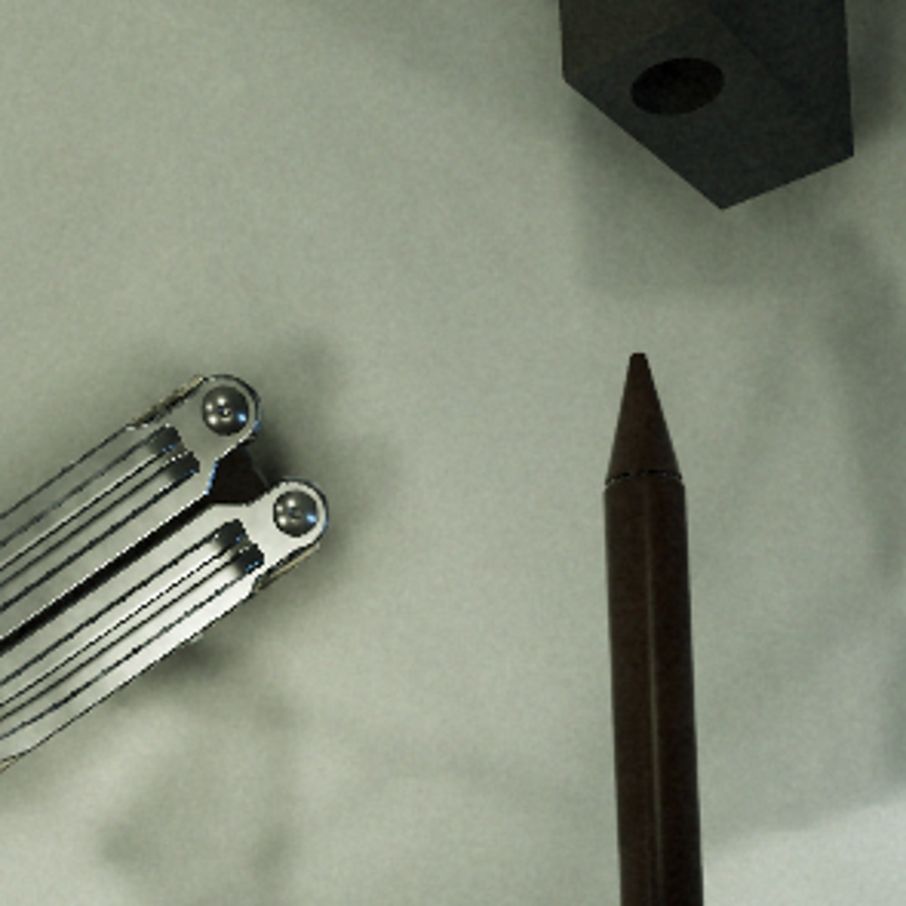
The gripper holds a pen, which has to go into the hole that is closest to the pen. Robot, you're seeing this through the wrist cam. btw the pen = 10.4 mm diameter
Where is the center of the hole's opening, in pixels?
(677, 87)
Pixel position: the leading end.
(637, 355)
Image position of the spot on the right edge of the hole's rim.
(724, 80)
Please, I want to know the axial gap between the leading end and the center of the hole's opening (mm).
33.9 mm
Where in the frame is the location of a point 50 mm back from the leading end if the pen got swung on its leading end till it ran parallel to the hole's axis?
(658, 752)
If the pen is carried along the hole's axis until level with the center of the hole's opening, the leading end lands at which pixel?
(624, 91)
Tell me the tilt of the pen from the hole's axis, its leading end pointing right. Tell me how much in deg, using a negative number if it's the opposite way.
0
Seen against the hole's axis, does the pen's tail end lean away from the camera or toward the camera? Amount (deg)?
Away, 1°
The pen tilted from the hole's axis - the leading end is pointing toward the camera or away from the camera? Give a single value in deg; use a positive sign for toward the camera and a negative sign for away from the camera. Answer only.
1
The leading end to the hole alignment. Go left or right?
Right
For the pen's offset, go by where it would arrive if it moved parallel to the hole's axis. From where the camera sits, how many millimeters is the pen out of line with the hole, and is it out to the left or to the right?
6.6 mm, to the left
